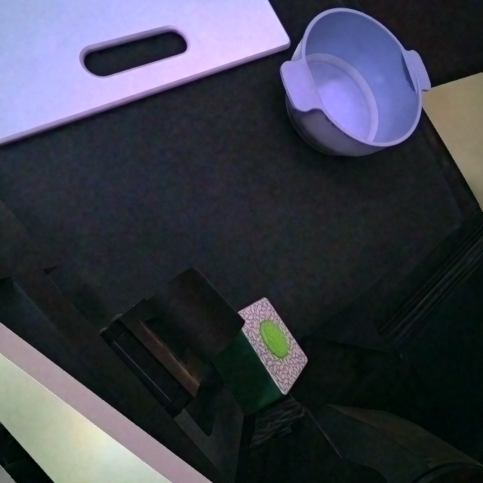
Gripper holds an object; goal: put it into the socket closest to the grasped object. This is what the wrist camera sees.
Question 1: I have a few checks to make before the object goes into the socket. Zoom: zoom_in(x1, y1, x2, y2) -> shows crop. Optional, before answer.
zoom_in(40, 203, 320, 483)
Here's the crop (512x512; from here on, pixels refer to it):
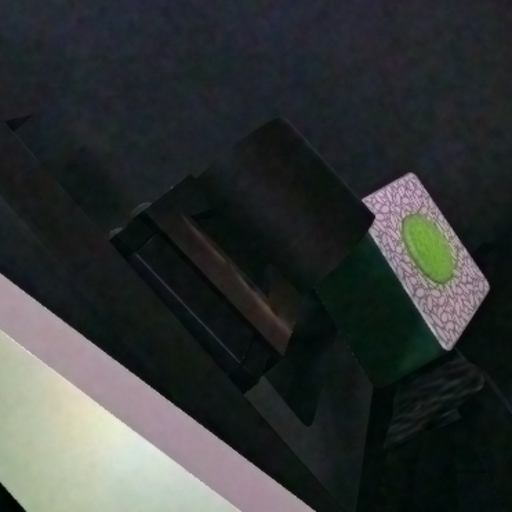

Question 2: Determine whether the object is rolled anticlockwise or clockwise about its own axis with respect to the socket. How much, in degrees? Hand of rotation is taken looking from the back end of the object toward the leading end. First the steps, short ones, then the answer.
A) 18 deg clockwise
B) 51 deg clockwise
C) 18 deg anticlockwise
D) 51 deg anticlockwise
Across its leading end, its midline runs from (328, 226) to (407, 354)
Matched to the socket, that would run from (318, 236) to (413, 339)
So it's rolled about 18° clockwise
=> A

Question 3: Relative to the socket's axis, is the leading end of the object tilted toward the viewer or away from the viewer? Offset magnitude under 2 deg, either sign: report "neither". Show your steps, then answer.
Leading end at (366, 288)
20 mm back along its center line: (424, 251)
If it were straight, that would be at (430, 250)
The difference has a component of 4.4 px toward the viewer
At about 1.15 px/mm, that's 4.4 / 1.15 = 3.8 mm
Its back end leans asin(3.8 / 20) = 11° that way, so its leading end points away from the viewer
=> Away

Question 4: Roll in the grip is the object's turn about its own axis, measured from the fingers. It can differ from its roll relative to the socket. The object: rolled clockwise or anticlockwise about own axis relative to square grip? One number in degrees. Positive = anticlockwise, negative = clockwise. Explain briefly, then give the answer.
Across its leading end, its midline runs from (328, 226) to (407, 354)
Square in the fingers, that would run from (319, 234) to (413, 342)
So it's rolled about 16° clockwise
=> -16
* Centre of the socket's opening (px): (281, 313)
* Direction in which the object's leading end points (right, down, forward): [-0.71, 0.60, 0.37]
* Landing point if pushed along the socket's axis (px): (291, 333)
